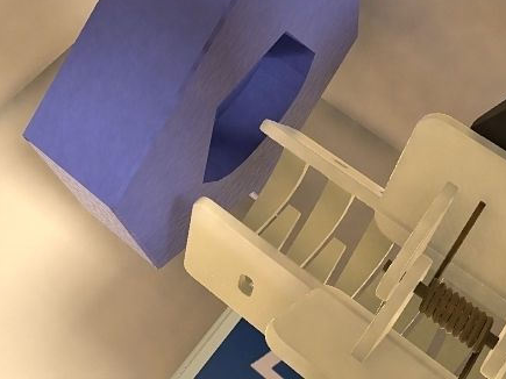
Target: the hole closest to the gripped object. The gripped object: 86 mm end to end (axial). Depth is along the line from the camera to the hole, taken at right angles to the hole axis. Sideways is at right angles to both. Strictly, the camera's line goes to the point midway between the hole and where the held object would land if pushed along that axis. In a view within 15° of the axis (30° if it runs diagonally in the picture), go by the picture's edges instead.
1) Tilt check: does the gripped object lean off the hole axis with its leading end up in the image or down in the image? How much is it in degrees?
Down, 1 degree
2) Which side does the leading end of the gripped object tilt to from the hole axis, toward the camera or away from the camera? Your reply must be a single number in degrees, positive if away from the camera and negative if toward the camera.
0
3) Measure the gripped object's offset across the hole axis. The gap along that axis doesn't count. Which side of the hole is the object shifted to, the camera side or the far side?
The camera side, 5.2 mm.
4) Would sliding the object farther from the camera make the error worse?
No
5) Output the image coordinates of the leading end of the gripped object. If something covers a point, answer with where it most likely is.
[237, 187]
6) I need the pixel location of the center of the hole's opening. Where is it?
[259, 105]
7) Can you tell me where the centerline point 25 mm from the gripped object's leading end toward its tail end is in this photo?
[350, 269]
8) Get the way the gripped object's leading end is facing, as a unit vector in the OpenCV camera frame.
[-0.79, -0.50, 0.34]
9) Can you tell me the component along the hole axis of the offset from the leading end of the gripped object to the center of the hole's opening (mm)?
7.6 mm
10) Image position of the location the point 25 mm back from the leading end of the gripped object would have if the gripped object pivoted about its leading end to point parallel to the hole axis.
[348, 271]
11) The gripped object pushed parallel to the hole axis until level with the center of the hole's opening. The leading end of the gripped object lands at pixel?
[206, 163]
